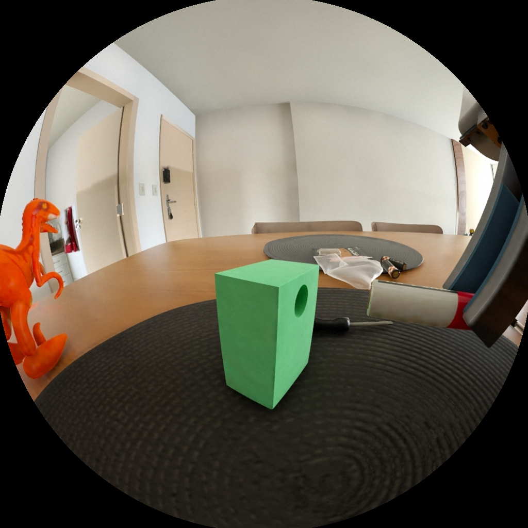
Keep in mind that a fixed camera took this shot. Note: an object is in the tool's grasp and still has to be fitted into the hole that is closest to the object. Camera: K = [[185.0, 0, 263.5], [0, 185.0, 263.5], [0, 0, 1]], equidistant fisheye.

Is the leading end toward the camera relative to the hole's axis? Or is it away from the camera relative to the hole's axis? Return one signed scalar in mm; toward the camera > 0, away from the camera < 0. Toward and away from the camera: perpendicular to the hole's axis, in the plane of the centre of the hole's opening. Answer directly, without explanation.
2.8
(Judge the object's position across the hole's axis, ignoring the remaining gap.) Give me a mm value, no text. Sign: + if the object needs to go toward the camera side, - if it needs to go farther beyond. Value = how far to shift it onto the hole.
-2.8
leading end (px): (369, 297)
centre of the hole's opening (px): (301, 301)
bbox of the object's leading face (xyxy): [365, 278, 372, 315]
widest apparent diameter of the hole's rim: 34 px
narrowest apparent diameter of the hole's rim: 11 px
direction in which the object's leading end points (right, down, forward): [-0.83, -0.12, 0.54]
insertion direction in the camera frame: [-0.83, -0.11, 0.55]
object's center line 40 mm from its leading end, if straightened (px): (459, 309)
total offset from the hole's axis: 7.0 mm
